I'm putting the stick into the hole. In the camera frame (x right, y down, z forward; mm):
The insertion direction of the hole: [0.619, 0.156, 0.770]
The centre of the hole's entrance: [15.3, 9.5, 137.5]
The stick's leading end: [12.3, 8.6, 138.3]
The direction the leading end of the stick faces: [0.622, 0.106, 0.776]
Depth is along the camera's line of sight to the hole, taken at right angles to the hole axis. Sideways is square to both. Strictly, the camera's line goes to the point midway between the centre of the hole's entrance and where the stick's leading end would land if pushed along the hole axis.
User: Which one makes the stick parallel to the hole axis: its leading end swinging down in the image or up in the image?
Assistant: Down

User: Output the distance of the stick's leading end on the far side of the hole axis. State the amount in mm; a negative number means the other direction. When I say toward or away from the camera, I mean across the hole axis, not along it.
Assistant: 3.0

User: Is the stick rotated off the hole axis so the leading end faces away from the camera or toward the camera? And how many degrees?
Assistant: 0°
